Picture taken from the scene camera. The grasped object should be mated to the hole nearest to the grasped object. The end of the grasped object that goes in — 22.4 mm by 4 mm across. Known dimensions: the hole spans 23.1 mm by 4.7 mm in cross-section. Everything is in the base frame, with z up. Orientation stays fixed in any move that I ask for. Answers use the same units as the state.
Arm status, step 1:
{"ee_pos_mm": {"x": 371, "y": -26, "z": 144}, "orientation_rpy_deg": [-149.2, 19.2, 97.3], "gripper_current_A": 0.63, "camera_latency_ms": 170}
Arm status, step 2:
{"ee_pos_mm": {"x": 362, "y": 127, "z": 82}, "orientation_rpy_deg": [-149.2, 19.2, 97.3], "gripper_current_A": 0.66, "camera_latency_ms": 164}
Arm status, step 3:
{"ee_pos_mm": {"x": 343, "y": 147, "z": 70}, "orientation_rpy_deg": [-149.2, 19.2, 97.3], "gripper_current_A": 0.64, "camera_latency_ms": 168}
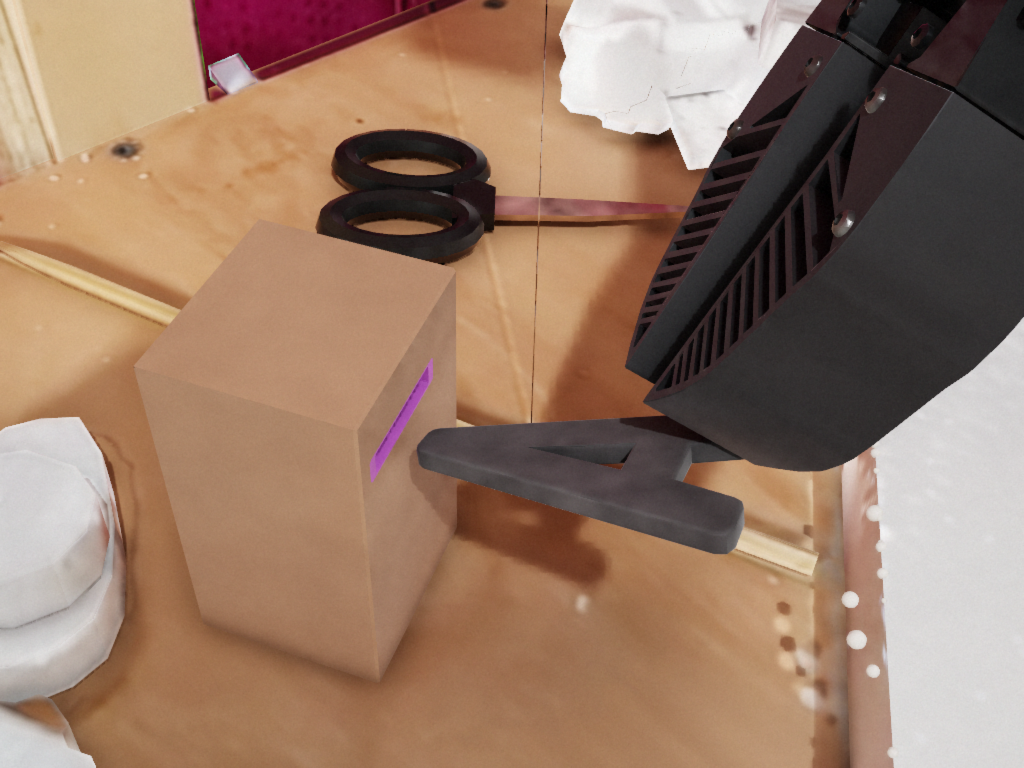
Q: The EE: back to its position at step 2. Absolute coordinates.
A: {"x": 362, "y": 127, "z": 82}
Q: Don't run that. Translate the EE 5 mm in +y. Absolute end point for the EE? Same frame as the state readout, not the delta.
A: {"x": 343, "y": 152, "z": 70}
